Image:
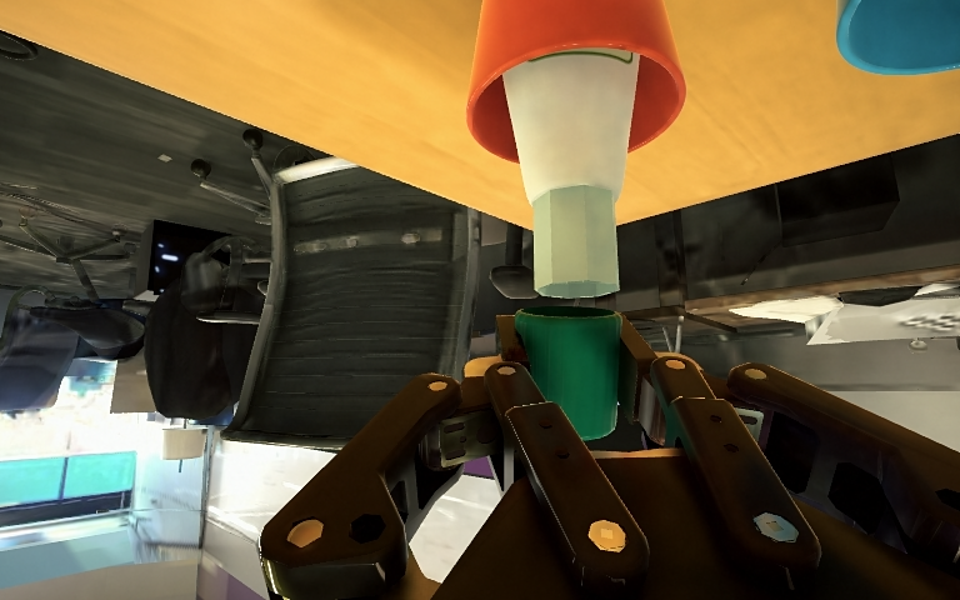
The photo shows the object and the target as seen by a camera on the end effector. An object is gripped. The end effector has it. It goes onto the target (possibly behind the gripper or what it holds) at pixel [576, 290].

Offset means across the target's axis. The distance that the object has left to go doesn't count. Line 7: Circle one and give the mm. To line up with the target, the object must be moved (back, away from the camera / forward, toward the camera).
Back, away from the camera, 6.0 mm
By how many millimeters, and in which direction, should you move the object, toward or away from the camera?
6.0 mm away from the camera
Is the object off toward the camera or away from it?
toward
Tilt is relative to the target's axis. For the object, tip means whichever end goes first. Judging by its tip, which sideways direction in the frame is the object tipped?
Right
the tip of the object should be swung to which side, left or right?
left
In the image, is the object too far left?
Yes
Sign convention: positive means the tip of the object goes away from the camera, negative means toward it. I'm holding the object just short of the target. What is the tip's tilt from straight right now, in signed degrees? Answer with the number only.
-16
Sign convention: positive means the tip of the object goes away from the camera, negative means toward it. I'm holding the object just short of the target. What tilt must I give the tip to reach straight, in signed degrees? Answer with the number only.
16
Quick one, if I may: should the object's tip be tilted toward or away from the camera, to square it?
Away
